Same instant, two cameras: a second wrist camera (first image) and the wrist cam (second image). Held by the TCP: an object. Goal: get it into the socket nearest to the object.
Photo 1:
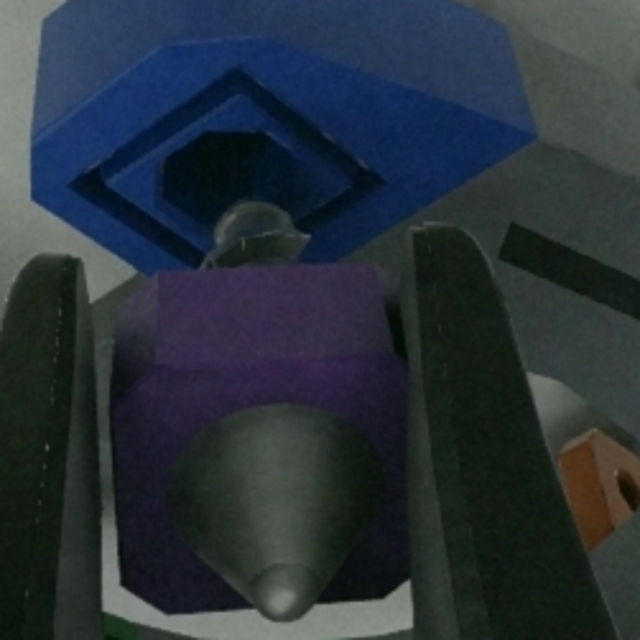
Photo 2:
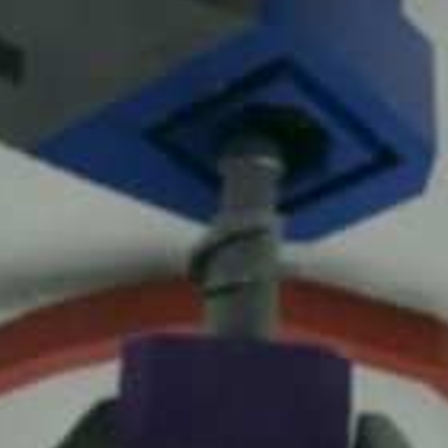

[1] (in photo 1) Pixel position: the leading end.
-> [253, 219]

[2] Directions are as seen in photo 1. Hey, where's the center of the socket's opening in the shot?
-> [231, 185]

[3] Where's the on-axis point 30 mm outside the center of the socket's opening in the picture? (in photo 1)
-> [248, 492]

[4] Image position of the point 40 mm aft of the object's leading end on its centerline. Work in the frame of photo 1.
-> [281, 558]

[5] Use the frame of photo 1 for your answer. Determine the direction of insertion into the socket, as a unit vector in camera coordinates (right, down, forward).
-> [-0.11, -0.66, 0.75]

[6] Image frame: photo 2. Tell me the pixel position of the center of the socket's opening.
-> [270, 147]

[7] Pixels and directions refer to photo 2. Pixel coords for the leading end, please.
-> [252, 144]

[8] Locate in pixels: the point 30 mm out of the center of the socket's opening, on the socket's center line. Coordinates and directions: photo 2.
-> [252, 401]

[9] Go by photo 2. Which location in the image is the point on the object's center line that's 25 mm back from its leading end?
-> [235, 386]

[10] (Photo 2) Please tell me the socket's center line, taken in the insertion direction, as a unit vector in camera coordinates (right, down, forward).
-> [0.10, -0.69, 0.72]

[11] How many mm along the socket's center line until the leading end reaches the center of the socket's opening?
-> 2 mm

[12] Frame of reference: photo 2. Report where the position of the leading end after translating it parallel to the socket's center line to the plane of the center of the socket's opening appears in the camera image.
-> [253, 130]

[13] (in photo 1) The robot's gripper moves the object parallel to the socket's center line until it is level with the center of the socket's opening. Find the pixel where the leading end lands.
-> [252, 204]

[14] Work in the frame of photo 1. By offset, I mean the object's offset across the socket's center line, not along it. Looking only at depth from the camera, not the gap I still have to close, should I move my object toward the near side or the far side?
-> Toward the near side.

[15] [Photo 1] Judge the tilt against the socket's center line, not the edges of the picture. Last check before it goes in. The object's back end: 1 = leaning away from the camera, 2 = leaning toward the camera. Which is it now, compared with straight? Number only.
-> 2

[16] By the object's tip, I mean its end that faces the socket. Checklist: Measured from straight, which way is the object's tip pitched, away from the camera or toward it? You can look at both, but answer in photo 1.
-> The tip is pitched 17.1° away from the camera.
